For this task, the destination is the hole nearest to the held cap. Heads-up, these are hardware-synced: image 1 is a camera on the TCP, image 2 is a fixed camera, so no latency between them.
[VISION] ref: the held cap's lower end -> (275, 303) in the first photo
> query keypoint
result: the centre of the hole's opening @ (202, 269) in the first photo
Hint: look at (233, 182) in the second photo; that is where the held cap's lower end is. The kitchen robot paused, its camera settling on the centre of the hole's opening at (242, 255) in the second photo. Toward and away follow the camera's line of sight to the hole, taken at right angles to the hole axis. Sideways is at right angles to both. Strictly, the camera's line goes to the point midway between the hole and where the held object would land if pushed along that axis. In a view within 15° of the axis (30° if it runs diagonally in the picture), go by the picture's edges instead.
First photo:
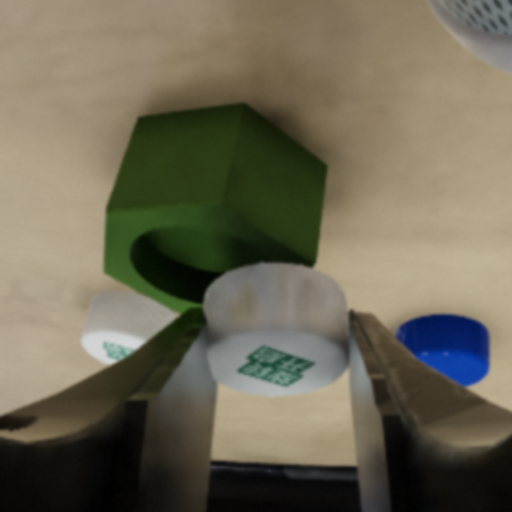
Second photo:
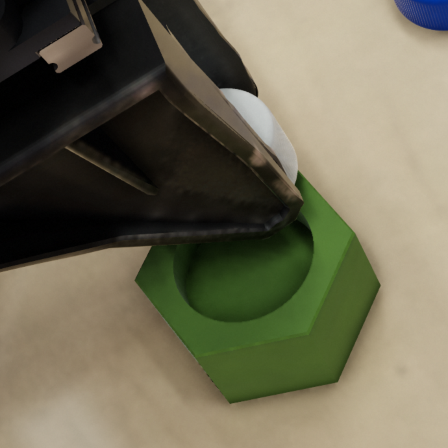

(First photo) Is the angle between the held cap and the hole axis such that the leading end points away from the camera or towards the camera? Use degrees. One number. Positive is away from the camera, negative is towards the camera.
5
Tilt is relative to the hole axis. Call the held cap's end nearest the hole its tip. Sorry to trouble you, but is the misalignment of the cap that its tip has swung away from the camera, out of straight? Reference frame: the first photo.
Yes
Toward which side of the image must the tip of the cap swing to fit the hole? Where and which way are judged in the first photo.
Right
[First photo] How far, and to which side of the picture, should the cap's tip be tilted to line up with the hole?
7° to the right
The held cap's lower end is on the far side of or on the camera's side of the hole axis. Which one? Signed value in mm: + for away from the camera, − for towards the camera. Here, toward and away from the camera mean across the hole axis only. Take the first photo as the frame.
2
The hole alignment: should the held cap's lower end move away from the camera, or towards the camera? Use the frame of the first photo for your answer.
Towards
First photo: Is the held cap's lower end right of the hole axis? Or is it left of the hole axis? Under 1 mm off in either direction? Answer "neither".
Right
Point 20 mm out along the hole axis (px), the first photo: (183, 355)
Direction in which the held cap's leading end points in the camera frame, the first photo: [-0.03, -0.77, 0.64]
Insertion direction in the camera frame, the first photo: [0.10, -0.80, 0.59]
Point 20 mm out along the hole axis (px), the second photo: (215, 211)
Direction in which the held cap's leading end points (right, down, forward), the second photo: [0.34, 0.54, 0.77]
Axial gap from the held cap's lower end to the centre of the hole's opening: 4 mm
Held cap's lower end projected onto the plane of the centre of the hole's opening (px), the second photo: (238, 190)
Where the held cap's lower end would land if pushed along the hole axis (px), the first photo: (277, 288)
